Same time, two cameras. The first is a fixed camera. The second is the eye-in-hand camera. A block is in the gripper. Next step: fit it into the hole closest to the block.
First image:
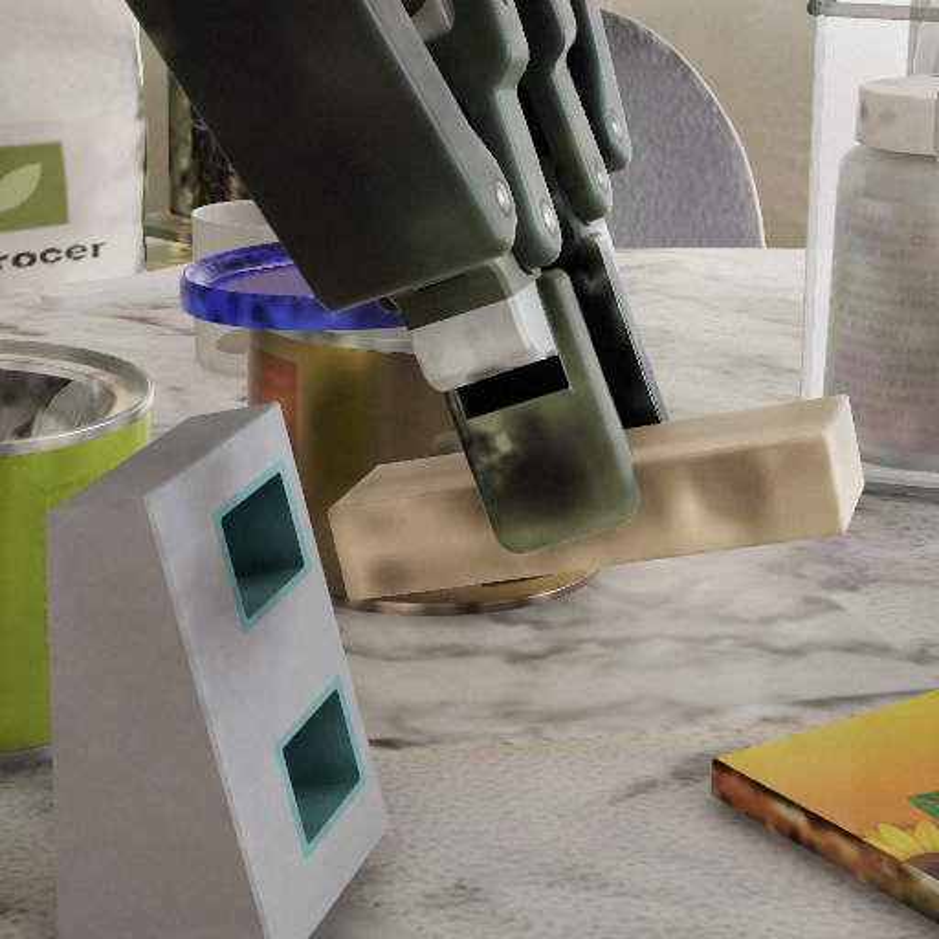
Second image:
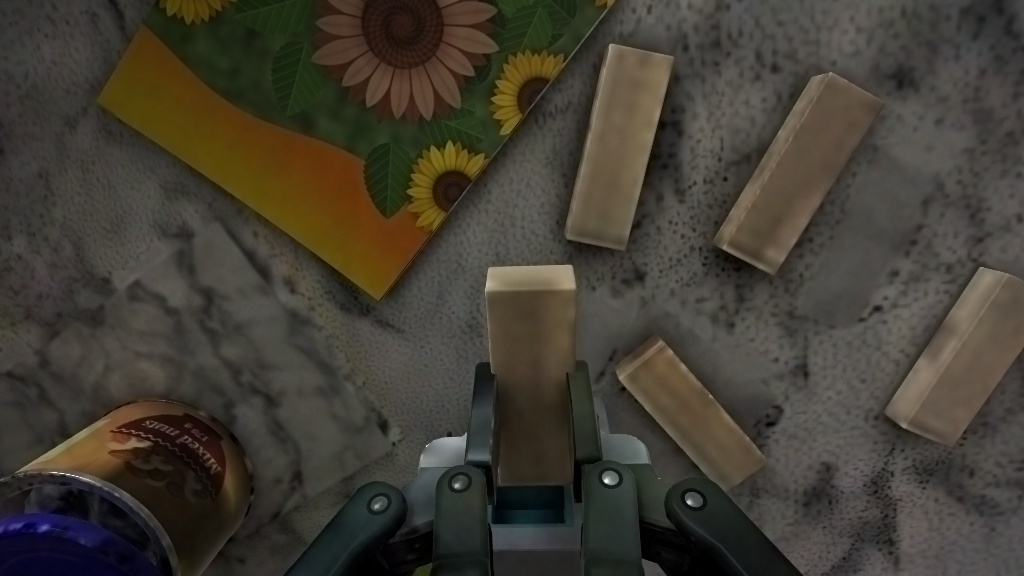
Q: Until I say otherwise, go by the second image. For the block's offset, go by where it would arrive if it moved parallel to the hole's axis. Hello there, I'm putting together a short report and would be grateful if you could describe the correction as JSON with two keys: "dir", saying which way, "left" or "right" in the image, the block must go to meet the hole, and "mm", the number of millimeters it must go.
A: {"dir": "left", "mm": 3.0}

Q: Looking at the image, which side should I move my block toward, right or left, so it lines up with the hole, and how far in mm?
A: Left, 3.0 mm

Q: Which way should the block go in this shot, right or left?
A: It should go left.
